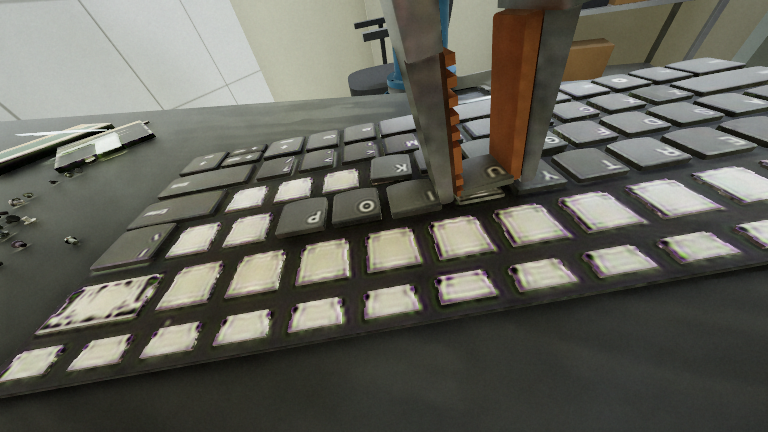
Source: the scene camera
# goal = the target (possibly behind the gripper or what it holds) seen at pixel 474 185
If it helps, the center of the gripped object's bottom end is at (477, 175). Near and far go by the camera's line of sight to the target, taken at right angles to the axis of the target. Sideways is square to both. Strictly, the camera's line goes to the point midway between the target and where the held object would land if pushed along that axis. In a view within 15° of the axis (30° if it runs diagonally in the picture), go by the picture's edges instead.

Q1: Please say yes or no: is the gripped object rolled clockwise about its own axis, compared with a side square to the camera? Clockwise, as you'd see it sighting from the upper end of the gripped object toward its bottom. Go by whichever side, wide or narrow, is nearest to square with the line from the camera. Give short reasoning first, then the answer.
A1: Across its bottom, its midline runs from (453, 182) to (502, 168)
Square to the camera, that would run from (452, 177) to (504, 173)
So it's rolled about 19° counterclockwise
=> No
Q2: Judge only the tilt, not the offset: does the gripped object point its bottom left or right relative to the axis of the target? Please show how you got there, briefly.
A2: Bottom at (477, 175)
10 mm back along its center line: (477, 146)
If it were straight, that would be at (481, 146)
The difference has a component of 4.7 px left
At about 3.77 px/mm, that's 4.7 / 3.77 = 1.2 mm
Its upper end leans asin(1.2 / 10) = 7° that way, so its bottom points right
=> Right
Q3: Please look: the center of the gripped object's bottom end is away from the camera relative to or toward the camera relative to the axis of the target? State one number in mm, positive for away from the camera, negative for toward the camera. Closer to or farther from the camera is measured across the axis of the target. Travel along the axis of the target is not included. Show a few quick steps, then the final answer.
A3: Bottom at (477, 175), target at (474, 185)
Gap along the axis ≈ 3.7 mm
Pushed straight on, it lands at (476, 185)
Its miss has a component of 0.4 px away from the camera
Scale that way ≈ 1.88 px/mm
Offset = 0.4 / 1.88 = 0.2 mm
=> +0.2
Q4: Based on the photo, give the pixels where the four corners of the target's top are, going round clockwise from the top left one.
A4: (446, 177), (486, 170), (505, 193), (460, 202)
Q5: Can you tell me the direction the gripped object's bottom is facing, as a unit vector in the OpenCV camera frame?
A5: [0.28, 0.70, 0.66]
